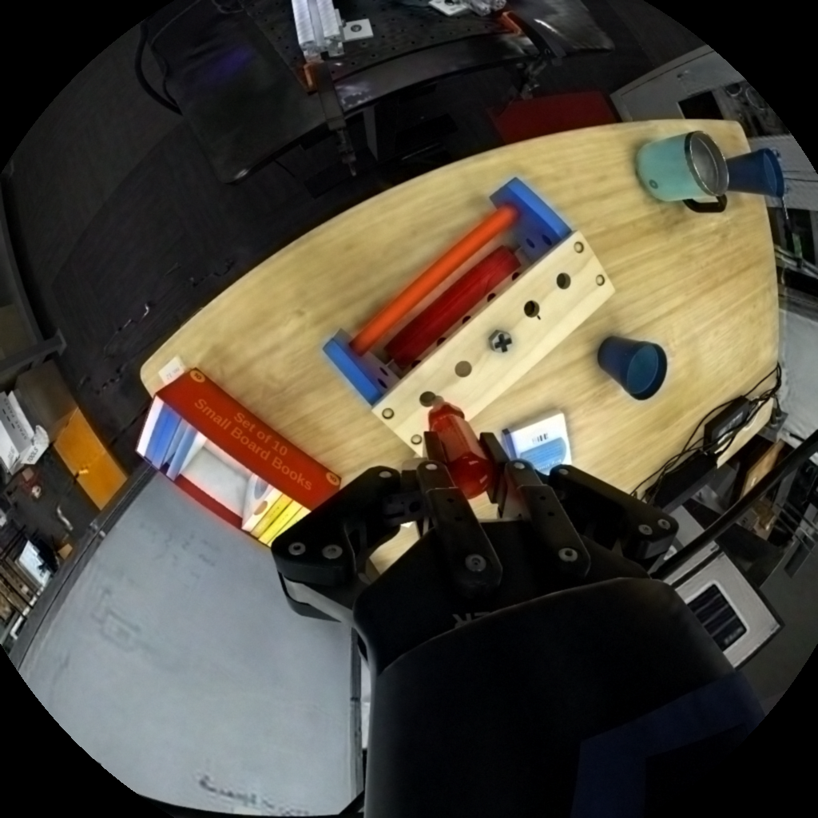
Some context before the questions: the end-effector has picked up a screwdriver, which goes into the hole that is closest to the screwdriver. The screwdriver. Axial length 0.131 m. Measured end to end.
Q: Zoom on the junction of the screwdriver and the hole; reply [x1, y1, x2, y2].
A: [380, 330, 480, 430]
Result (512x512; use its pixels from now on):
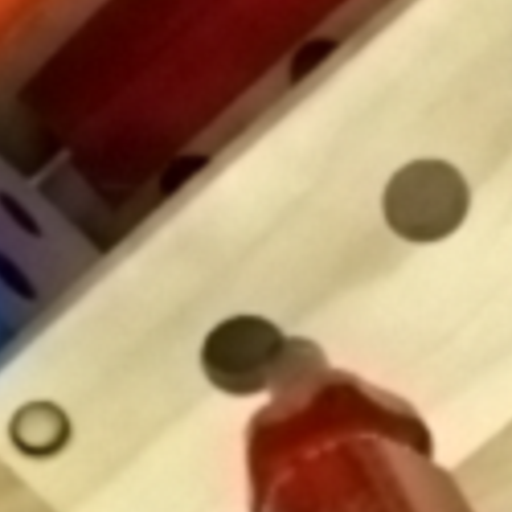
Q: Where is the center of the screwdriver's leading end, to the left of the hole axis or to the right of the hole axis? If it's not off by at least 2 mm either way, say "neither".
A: Right
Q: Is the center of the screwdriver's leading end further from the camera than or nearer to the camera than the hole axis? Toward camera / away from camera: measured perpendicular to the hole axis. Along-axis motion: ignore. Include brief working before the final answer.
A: Leading end at (286, 346), hole at (245, 355)
Gap along the axis ≈ 16.3 mm
Pushed straight in, it lands at (273, 310)
Its miss has a component of 34.9 px nearer to the camera
Scale that way ≈ 5.43 px/mm
Offset = 34.9 / 5.43 = 6.4 mm
Answer: Nearer
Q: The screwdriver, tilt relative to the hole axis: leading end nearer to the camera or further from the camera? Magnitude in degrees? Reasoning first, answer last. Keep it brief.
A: Leading end at (286, 346)
50 mm back along its center line: (329, 453)
If it were straight, that would be at (337, 490)
The difference has a component of 36.1 px nearer to the camera
At about 6.67 px/mm, that's 36.1 / 6.67 = 5.4 mm
Its rear end leans asin(5.4 / 50) = 6° that way, so its leading end points further from the camera
Answer: 6° further
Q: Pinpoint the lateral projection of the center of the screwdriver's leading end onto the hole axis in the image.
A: (256, 394)
